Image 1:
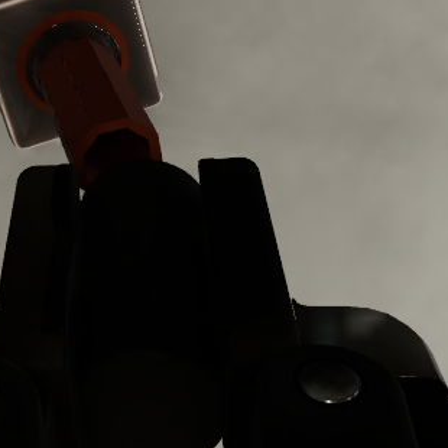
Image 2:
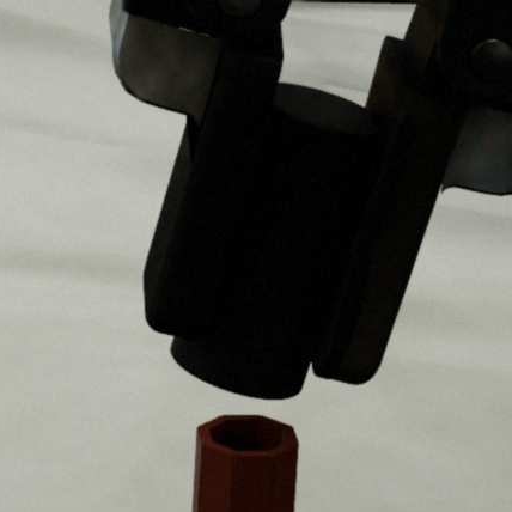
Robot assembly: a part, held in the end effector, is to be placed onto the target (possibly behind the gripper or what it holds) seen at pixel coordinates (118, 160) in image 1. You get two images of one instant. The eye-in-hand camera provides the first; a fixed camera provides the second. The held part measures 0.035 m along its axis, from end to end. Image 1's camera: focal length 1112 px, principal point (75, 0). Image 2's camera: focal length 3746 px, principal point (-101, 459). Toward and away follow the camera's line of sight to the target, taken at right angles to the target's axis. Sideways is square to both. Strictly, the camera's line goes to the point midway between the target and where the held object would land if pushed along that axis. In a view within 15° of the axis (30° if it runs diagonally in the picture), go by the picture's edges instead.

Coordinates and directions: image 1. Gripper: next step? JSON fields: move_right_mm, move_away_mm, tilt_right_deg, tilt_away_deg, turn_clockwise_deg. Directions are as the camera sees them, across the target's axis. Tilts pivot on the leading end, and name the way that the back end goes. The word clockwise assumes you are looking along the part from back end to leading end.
{"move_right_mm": -0.2, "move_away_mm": -4.9, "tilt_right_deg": 14, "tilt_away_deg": 2, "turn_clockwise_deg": 0}
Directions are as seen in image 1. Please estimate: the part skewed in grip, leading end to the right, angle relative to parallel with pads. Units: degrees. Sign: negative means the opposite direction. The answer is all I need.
1
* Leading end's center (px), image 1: (144, 213)
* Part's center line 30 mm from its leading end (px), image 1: (146, 380)
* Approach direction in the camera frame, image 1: [-0.19, -0.34, 0.92]
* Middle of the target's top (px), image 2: (247, 435)
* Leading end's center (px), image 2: (235, 370)
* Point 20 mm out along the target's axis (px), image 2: (256, 284)
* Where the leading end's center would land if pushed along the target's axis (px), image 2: (232, 419)
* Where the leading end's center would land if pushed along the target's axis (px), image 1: (132, 187)
